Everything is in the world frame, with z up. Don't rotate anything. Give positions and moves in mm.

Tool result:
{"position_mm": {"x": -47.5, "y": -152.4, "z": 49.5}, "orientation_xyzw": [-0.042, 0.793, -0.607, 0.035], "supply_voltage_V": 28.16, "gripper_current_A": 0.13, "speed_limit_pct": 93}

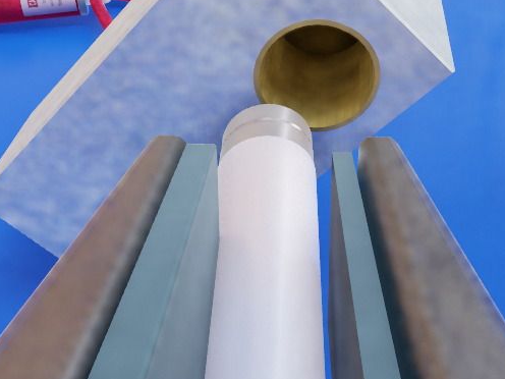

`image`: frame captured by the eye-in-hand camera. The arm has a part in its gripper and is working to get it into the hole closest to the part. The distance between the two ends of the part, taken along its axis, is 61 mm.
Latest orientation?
[-0.042, 0.793, -0.607, 0.035]
